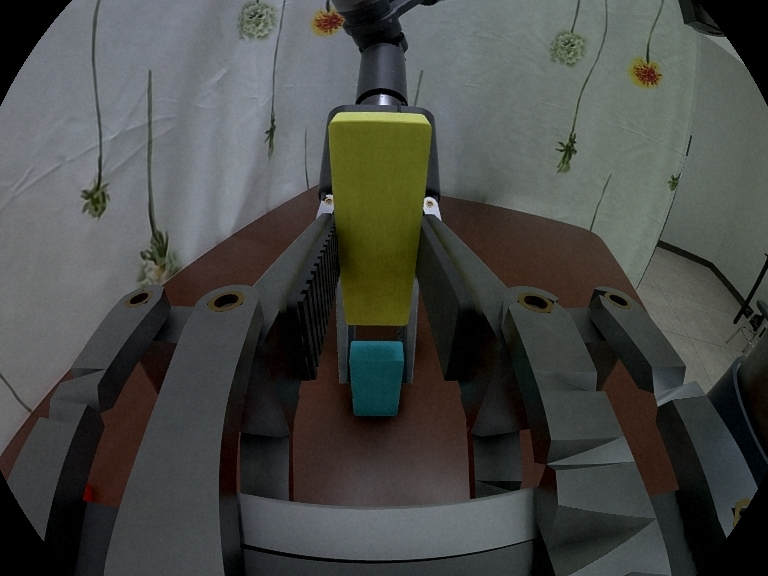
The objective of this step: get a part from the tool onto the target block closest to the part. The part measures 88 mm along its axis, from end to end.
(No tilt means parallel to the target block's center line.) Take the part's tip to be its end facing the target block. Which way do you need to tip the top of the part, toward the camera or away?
away
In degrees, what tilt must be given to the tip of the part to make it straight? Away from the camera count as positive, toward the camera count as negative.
-9°
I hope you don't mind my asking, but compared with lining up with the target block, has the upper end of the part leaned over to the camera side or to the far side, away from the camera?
Camera side
